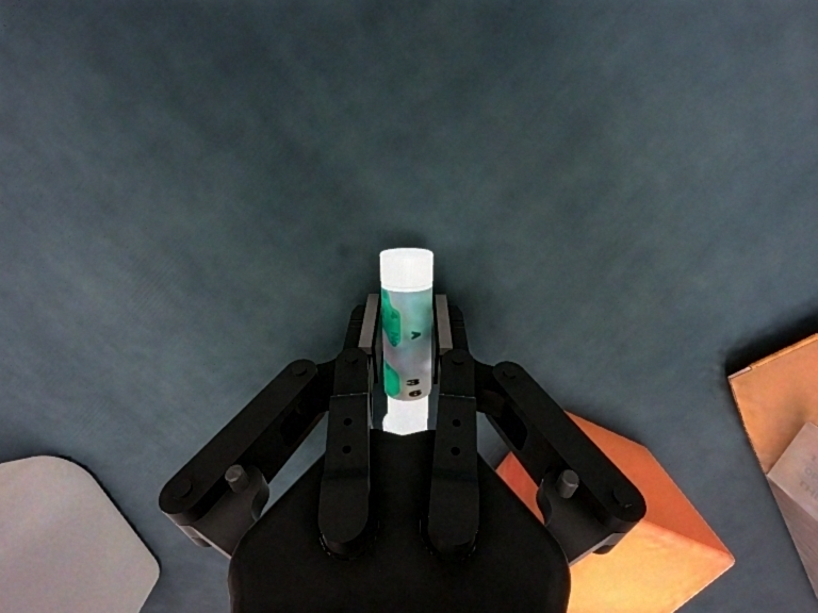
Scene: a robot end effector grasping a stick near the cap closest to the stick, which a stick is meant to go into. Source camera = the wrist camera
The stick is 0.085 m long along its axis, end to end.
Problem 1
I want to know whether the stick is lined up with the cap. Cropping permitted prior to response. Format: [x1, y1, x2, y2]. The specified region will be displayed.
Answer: [310, 250, 560, 500]
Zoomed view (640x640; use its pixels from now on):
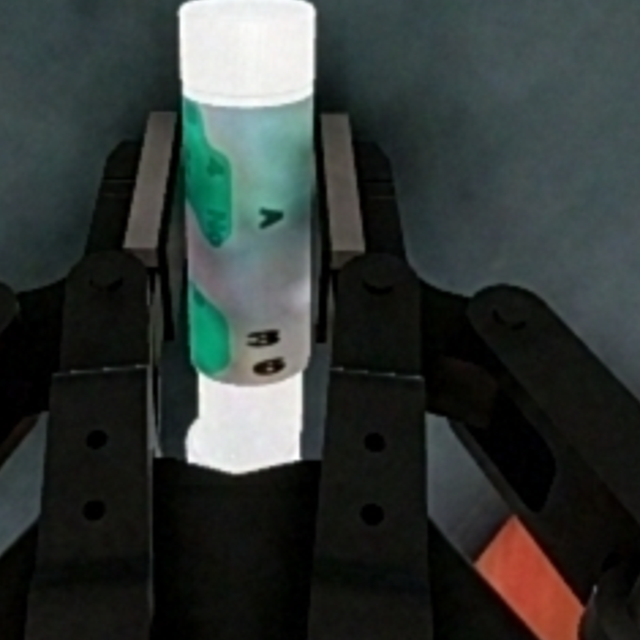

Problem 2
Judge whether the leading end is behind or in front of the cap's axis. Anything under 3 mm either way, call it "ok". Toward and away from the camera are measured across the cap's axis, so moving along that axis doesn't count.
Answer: in front

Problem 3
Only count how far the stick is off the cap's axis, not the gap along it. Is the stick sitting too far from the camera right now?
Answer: No

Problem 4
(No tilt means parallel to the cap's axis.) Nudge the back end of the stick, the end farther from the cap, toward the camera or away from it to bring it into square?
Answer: Toward the camera

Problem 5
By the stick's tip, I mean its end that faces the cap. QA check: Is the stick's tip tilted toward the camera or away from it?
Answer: The tip is tilted 4° toward the camera.

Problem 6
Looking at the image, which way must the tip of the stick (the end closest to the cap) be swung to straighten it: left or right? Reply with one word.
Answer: right

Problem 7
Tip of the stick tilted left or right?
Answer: Left
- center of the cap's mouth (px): (242,437)
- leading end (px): (250,426)
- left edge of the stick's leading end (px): (200,428)
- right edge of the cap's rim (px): (292,434)
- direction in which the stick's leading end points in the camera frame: [0.01, 0.95, 0.31]
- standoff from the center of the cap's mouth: 6.5 mm
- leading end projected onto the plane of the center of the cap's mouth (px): (251,452)
